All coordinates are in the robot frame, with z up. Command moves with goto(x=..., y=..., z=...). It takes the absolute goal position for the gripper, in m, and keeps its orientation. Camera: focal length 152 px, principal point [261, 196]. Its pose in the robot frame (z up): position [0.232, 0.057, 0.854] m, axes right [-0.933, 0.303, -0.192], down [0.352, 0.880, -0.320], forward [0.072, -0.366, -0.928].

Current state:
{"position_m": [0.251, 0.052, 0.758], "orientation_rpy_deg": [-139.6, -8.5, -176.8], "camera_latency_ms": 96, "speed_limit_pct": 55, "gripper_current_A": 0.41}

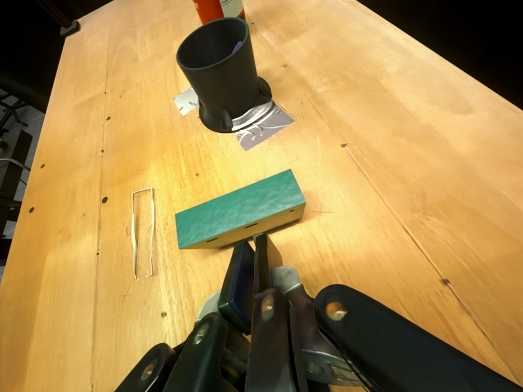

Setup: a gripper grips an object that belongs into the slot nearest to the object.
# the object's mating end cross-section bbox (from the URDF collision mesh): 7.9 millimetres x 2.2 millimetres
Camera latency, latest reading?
96 ms
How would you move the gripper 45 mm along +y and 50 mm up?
goto(x=0.251, y=0.097, z=0.808)
